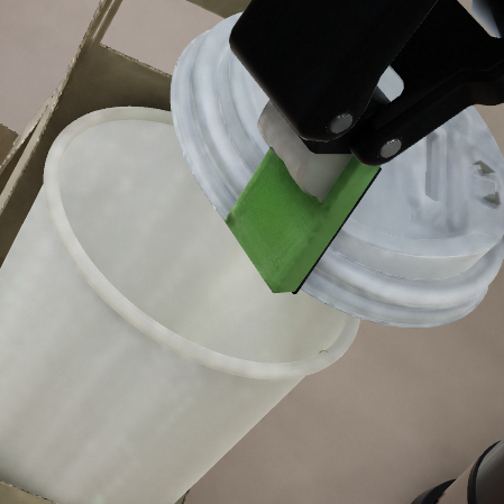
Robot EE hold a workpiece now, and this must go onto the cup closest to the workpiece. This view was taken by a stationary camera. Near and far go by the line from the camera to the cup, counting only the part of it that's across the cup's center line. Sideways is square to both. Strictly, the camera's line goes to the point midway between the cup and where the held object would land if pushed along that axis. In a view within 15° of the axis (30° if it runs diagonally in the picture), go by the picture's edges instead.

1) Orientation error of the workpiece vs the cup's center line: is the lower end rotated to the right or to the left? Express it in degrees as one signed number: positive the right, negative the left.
-4

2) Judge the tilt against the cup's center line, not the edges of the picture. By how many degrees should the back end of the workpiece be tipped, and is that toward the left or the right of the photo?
4°, toward the left.

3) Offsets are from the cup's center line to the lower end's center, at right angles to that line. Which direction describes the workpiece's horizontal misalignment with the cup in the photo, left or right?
Right

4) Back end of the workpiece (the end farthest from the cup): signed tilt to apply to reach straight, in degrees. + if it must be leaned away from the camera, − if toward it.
3°

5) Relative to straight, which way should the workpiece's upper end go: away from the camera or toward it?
Its upper end should go away from the camera.

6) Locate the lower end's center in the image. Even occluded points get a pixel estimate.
(336, 168)

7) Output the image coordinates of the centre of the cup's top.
(210, 229)

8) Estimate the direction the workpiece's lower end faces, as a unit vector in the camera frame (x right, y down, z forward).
[-0.47, 0.61, 0.64]

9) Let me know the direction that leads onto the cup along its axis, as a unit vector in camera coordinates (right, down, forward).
[-0.43, 0.67, 0.60]

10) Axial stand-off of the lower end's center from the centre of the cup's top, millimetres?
33.1 mm

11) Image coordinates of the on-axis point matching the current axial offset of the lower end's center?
(276, 138)

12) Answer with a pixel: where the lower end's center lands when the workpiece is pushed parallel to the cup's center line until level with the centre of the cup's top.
(267, 257)

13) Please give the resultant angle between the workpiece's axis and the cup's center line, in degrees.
5 deg
